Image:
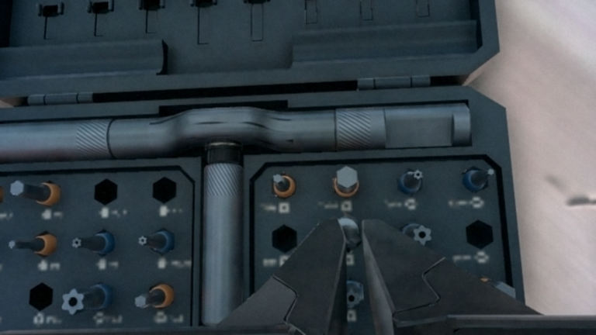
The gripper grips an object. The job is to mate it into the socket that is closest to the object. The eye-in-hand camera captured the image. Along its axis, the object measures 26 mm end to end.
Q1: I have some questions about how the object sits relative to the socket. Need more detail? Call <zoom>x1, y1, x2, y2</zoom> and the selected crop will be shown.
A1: <zoom>300, 170, 400, 270</zoom>
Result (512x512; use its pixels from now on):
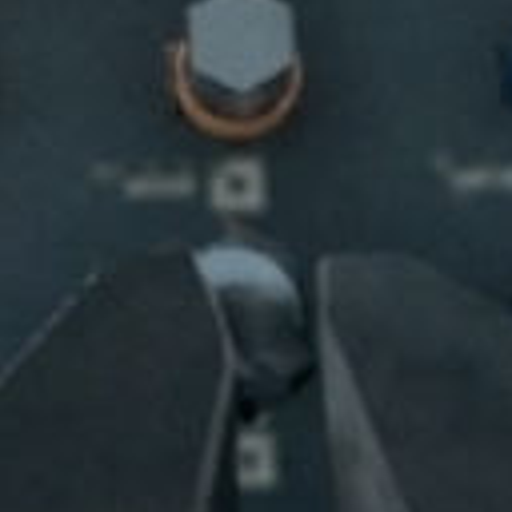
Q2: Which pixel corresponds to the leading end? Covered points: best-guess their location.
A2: (217, 282)
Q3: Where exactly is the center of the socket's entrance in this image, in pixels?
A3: (246, 345)
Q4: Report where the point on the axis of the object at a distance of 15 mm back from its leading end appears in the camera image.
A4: (242, 336)
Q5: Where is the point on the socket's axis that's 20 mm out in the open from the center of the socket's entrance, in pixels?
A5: (254, 333)
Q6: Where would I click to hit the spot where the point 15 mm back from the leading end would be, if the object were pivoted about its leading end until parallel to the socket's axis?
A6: (219, 264)
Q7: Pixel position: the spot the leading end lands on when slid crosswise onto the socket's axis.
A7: (251, 337)
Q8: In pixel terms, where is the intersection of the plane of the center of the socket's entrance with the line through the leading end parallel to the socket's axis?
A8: (216, 295)
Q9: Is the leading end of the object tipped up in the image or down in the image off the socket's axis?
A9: Up
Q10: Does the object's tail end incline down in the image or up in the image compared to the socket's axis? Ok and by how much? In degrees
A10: Down, 12.0°
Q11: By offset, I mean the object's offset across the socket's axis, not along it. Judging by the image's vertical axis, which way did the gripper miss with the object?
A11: Up
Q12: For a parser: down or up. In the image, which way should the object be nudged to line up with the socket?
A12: down
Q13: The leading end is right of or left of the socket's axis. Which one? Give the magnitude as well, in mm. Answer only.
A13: Left, 2 mm
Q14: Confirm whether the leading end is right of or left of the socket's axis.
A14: Left
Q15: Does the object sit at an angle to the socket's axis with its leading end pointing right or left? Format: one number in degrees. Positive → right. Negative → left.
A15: -3.5
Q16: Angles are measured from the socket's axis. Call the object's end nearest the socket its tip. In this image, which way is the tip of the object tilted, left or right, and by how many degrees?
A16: Left, 3.5 degrees
